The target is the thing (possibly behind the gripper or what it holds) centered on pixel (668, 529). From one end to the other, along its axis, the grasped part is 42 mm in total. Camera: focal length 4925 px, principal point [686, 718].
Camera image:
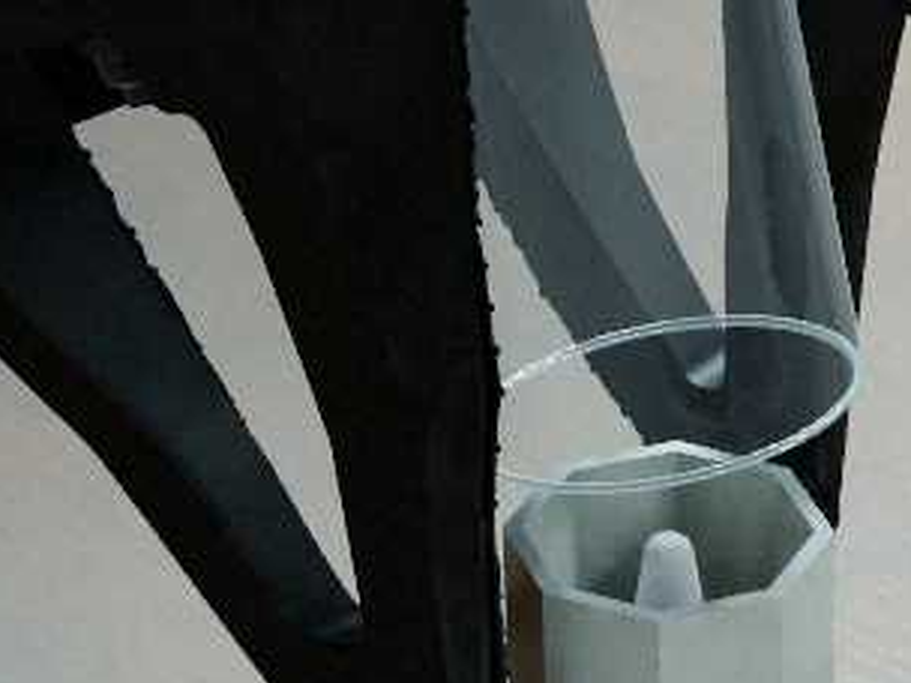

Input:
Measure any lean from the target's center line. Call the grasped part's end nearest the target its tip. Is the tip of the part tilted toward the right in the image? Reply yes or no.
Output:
yes

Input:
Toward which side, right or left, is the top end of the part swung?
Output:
left

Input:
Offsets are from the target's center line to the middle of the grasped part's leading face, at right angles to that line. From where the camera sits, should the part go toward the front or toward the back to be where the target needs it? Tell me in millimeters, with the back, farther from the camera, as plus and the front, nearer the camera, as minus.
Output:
+0.7 mm

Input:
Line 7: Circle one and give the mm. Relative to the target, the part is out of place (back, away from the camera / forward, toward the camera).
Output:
Forward, toward the camera, 0.7 mm

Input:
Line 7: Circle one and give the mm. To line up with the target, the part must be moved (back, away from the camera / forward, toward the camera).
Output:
Back, away from the camera, 0.7 mm

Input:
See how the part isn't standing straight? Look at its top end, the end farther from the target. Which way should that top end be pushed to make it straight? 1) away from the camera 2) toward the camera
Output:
2
